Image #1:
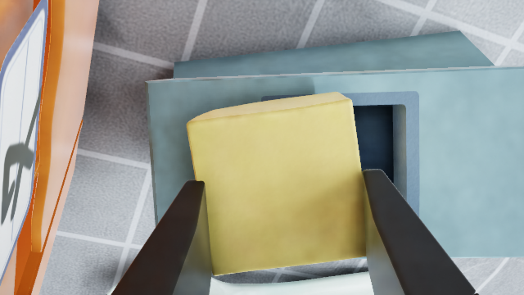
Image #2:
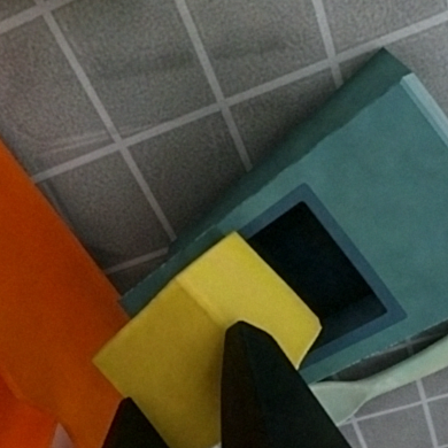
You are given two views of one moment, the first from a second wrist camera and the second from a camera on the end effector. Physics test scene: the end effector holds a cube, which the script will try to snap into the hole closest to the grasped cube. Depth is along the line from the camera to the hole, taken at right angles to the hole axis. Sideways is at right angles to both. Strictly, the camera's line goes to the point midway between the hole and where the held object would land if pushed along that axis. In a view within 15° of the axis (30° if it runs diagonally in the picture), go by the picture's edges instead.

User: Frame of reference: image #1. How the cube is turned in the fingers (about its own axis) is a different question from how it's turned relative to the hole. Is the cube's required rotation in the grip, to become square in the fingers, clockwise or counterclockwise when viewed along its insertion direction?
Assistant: Clockwise
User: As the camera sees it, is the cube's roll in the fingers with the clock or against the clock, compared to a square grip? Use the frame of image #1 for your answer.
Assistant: against the clock
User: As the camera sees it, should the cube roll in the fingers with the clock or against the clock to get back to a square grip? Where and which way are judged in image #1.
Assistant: with the clock
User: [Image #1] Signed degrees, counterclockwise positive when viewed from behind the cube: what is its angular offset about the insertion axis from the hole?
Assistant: +6
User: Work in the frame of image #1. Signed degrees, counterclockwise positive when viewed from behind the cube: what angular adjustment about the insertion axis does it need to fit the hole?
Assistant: -6
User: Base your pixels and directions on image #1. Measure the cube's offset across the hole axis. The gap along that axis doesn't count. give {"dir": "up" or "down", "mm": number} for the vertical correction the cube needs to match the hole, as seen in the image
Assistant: {"dir": "down", "mm": 2.9}
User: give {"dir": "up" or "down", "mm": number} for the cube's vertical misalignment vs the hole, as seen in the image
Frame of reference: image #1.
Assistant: {"dir": "up", "mm": 2.9}
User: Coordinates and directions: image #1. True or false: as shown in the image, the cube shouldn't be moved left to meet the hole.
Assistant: True
